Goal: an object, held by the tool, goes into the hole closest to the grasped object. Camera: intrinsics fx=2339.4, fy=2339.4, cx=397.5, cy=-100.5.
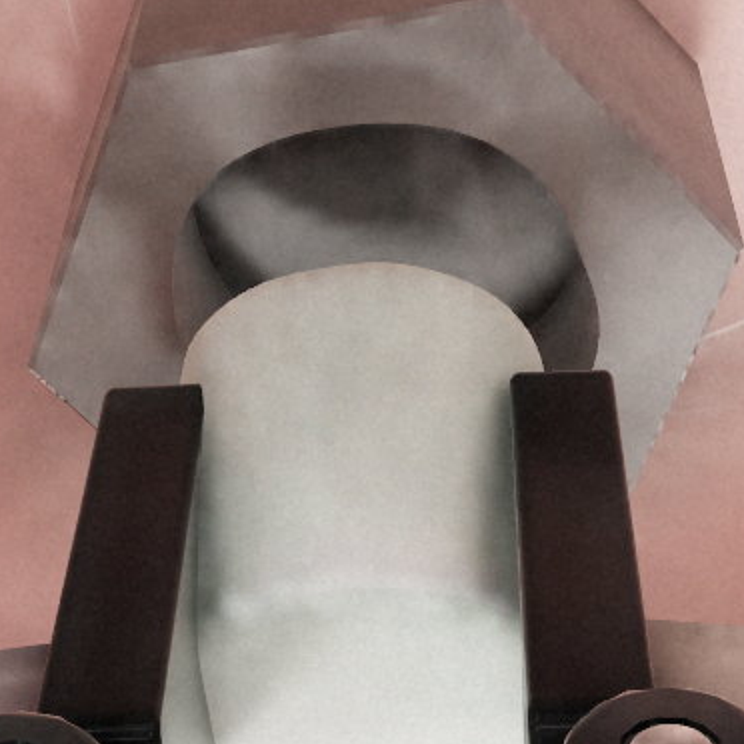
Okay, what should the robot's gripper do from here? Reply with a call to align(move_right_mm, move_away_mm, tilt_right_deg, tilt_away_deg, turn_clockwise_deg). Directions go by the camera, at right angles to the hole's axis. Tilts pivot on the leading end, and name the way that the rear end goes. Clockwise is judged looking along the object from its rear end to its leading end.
align(0.9, 2.4, -1, -19, 0)
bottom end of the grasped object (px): (368, 367)
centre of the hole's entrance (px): (381, 312)
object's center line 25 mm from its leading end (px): (369, 664)
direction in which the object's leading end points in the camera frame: [-0.01, -0.66, 0.75]
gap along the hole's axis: 11.6 mm
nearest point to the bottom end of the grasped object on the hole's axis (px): (379, 394)
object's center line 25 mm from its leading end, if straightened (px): (362, 581)
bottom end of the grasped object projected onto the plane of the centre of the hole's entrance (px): (370, 286)
